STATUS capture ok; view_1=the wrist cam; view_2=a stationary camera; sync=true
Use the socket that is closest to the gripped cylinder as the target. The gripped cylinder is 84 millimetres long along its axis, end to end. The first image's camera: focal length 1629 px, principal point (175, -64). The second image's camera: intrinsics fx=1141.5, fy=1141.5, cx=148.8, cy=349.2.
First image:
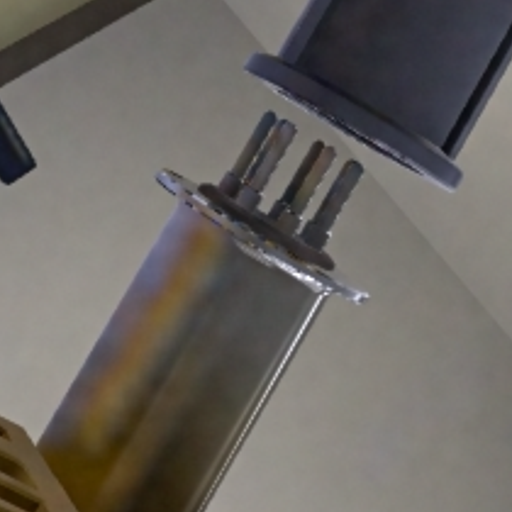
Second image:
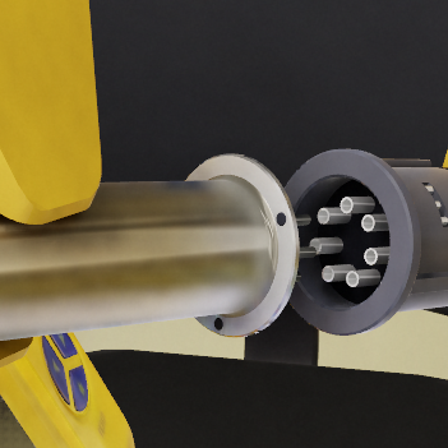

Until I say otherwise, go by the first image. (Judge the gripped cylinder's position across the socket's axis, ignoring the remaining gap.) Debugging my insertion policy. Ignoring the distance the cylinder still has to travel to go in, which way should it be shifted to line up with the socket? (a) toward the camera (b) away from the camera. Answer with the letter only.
b
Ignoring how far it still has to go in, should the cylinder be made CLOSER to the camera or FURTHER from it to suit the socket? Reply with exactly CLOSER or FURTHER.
FURTHER
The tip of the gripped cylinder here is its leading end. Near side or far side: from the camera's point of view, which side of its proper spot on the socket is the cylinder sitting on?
Near side
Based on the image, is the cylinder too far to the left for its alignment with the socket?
Yes
